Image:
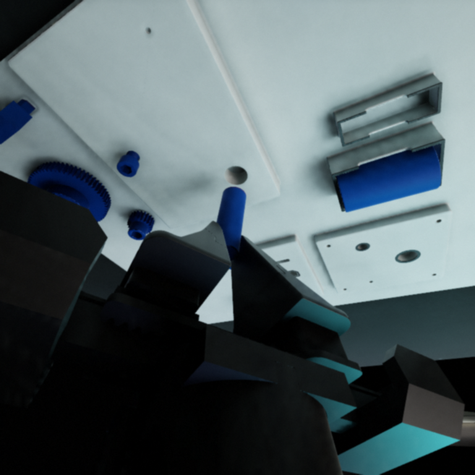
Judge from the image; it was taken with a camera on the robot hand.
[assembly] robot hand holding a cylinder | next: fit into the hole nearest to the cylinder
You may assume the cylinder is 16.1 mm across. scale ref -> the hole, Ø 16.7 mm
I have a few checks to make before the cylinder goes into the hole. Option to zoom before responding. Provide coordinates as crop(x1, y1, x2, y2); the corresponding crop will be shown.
crop(180, 140, 290, 250)
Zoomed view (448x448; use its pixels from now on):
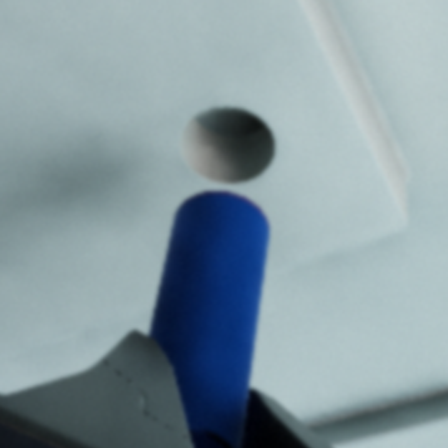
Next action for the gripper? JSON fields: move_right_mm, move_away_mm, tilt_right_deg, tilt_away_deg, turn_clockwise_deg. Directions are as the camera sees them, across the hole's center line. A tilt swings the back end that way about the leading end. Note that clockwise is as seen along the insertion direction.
{"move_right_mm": -0.3, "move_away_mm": 0.2, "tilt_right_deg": 3, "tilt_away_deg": 1, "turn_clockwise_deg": 0}
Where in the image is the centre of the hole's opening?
(227, 146)
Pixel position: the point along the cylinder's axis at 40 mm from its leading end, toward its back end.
(189, 411)
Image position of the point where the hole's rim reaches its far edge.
(224, 183)
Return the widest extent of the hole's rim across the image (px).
94 px
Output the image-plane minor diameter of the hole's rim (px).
75 px
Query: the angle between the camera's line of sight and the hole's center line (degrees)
38°
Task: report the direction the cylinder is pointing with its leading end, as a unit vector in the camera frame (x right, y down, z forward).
[0.11, -0.76, 0.64]
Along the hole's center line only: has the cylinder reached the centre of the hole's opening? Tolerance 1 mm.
no
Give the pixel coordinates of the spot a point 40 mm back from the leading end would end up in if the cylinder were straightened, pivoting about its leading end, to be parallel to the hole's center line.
(204, 415)
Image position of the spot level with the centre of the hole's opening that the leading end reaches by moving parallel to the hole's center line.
(229, 146)
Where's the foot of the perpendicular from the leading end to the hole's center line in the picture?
(219, 227)
